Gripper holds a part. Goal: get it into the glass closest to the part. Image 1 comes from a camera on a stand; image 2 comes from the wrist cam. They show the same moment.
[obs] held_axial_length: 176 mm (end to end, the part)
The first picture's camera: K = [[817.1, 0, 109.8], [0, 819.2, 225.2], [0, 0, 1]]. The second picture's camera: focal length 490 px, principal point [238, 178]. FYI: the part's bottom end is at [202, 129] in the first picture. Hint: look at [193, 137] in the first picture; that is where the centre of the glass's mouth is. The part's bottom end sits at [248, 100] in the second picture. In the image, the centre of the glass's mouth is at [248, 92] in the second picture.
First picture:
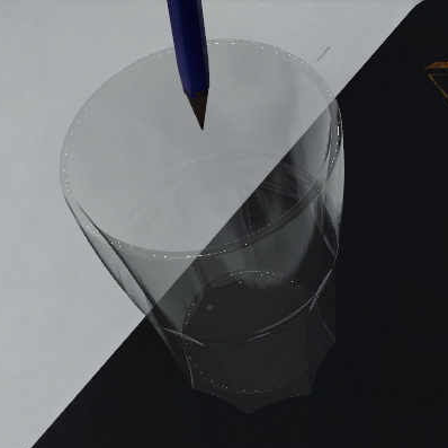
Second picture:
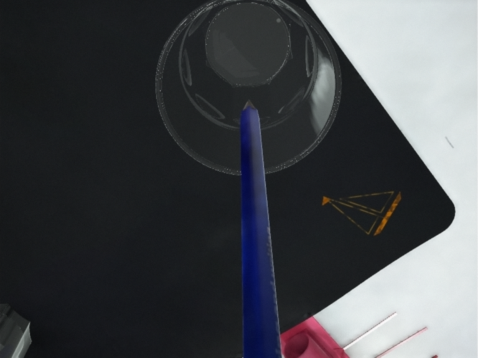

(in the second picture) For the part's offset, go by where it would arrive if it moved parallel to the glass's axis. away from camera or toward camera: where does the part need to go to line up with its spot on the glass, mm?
toward camera, 2.9 mm

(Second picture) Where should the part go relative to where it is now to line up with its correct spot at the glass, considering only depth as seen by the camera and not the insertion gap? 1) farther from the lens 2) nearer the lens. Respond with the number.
2

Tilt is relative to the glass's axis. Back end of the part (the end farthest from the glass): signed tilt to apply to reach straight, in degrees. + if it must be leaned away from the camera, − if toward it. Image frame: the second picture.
-5°

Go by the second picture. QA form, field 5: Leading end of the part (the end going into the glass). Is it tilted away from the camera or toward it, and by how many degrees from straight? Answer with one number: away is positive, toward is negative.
-5°

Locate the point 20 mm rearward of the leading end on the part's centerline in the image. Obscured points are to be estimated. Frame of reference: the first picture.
[194, 74]

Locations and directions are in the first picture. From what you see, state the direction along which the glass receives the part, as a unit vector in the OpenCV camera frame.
[0.28, 0.57, 0.77]

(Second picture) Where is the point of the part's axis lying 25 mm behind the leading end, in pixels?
[250, 124]

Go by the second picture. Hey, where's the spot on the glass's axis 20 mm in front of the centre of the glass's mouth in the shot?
[248, 105]

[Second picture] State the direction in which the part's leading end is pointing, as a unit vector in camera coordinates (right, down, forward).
[0.00, -0.51, 0.86]

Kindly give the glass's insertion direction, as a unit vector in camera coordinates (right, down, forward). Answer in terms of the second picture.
[0.01, -0.42, 0.91]

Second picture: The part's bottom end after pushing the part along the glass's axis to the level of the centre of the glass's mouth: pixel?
[248, 98]

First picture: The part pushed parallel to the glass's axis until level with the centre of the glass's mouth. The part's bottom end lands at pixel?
[203, 134]

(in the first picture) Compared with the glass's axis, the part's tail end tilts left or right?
Right

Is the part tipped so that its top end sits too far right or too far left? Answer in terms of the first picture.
right
